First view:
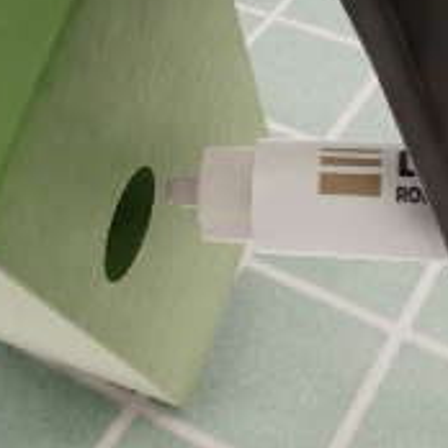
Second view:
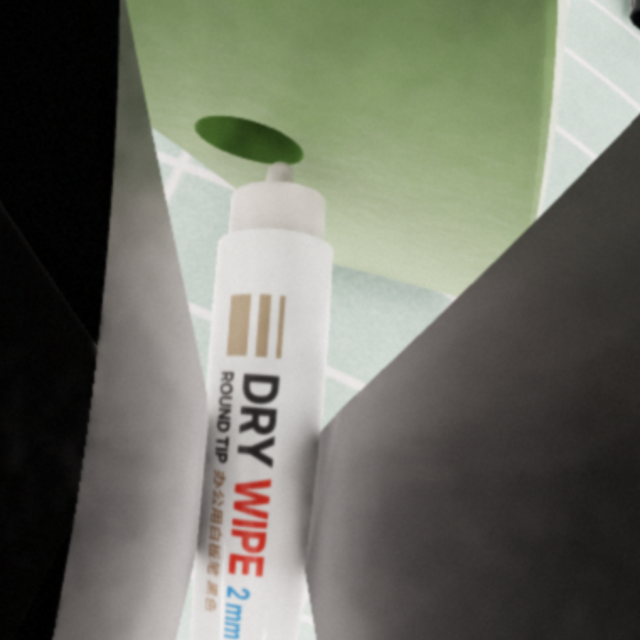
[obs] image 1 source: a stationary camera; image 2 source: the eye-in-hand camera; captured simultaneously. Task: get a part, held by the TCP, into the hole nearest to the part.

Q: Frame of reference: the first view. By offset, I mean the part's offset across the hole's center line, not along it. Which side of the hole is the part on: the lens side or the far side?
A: the far side

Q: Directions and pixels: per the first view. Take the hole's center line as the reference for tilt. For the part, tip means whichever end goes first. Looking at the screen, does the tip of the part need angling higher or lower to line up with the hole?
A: Higher

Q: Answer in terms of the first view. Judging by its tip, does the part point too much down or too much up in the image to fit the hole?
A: down

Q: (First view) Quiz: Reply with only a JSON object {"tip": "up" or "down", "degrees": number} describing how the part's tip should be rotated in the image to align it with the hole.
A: {"tip": "up", "degrees": 14}

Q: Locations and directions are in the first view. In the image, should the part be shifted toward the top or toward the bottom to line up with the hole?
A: Toward the bottom

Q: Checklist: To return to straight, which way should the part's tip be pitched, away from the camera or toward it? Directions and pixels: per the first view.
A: The tip should be pitched 2° away from the camera.

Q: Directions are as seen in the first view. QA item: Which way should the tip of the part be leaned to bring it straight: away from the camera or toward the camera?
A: The tip should be leaned 2° away from the camera.
